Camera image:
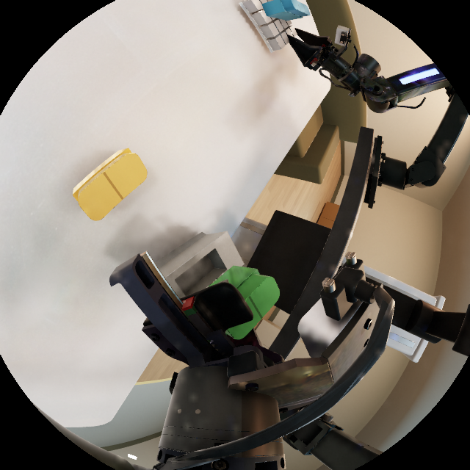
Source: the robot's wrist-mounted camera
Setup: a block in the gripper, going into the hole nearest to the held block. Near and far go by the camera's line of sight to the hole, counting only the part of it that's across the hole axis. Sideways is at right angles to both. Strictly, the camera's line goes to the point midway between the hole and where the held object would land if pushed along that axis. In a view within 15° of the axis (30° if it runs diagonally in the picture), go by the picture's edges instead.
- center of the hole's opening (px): [202, 274]
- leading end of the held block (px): [219, 293]
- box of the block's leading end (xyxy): [189, 265, 245, 322]
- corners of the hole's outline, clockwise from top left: [174, 279], [215, 247], [227, 269], [189, 302]
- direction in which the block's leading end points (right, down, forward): [-0.58, 0.05, 0.81]
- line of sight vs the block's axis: 33.6°
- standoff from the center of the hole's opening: 25.9 mm
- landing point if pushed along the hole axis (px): [207, 289]
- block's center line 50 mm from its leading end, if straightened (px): [253, 303]
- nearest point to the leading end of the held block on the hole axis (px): [215, 276]
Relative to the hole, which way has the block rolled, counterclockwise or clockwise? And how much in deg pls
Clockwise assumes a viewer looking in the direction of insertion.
counterclockwise, 0.3°
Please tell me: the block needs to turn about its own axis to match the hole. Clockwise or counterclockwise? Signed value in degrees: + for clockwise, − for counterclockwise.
0.3
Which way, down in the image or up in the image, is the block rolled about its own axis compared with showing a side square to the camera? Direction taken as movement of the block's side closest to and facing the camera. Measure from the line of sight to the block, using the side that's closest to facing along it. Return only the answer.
up
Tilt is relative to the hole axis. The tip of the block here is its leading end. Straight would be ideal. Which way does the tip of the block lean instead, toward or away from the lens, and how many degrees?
Away from the lens, 3.0°
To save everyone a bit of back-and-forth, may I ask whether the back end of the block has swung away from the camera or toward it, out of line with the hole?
Toward
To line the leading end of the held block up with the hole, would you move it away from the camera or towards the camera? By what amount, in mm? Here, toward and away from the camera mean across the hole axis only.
towards, 11.3 mm
